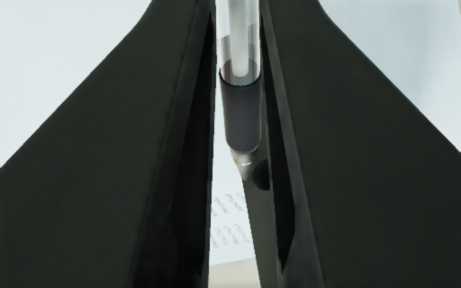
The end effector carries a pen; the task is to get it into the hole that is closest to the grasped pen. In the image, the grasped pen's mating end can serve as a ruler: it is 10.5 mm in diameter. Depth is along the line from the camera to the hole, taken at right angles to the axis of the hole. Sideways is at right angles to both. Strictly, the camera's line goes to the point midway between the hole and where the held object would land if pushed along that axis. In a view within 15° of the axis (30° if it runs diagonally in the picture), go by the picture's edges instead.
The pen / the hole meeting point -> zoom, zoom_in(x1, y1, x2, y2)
zoom_in(140, 70, 300, 230)
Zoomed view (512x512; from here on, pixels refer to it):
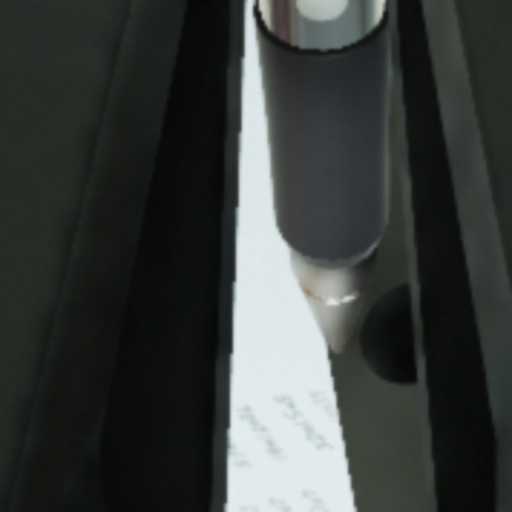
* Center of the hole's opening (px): x=412, y=332
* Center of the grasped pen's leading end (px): x=337, y=349
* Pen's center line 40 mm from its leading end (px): x=326, y=110
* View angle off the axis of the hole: 32°
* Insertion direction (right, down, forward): [0.41, 0.45, 0.80]
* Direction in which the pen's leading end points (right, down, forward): [0.05, 0.56, 0.82]
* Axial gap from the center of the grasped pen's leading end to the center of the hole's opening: 1.4 mm
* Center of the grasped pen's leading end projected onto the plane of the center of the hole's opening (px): x=342, y=355
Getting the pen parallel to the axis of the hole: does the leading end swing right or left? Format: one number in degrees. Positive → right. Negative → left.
20
